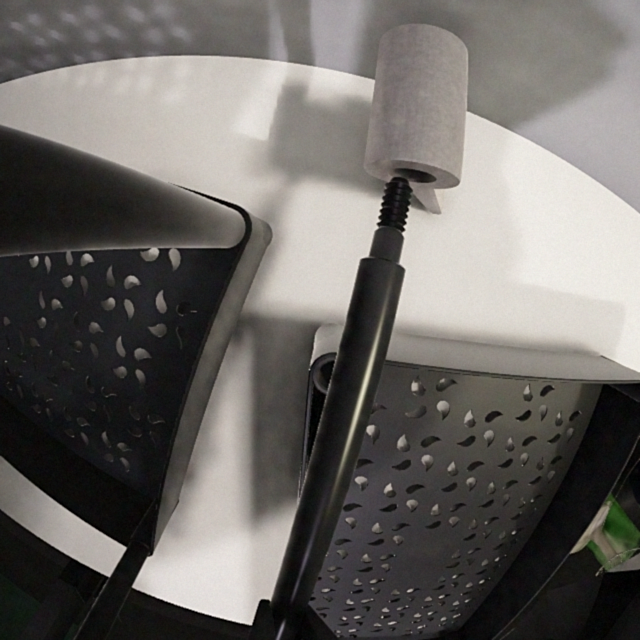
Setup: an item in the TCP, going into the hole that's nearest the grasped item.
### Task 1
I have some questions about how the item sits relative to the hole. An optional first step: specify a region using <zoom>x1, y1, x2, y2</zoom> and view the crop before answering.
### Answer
<zoom>300, 100, 490, 290</zoom>
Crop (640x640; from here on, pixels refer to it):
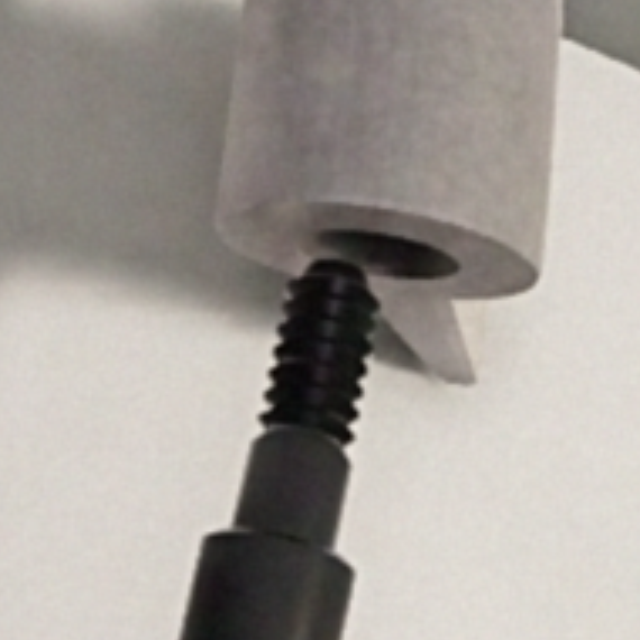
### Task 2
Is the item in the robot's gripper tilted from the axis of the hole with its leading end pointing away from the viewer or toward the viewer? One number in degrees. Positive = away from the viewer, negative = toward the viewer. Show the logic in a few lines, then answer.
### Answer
If it were straight, the item would be seen about 76° from end-on
It's seen about 62° from end-on
Its tail end leans 76 - 62 = 14° toward the viewer, so its leading end points away from the viewer
=> +14
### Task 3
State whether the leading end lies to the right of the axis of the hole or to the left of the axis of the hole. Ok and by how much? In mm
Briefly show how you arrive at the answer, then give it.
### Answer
Leading end at (337, 273), hole at (377, 255)
Gap along the axis ≈ 2.7 mm
Pushed straight in, it lands at (341, 243)
Its miss has a component of 37.7 px to the left
Scale that way ≈ 11.72 px/mm
Offset = 37.7 / 11.72 = 3.2 mm
=> left, 3.2 mm
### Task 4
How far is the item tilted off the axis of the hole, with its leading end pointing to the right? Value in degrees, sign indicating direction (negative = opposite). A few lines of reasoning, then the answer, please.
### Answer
Leading end at (337, 273)
30 mm back along its center line: (266, 612)
If it were straight, that would be at (285, 621)
The difference has a component of 17.9 px to the left
At about 12.31 px/mm, that's 17.9 / 12.31 = 1.5 mm
Its tail end leans asin(1.5 / 30) = 3° that way, so its leading end points to the right
=> +3
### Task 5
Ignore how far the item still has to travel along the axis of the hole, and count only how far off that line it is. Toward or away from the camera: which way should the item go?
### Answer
Away from the camera
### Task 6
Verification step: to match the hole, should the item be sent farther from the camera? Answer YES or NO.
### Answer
YES
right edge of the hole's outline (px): (460, 270)
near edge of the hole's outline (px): (381, 233)
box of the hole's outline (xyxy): [295, 229, 460, 279]
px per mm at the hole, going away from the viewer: 3.0
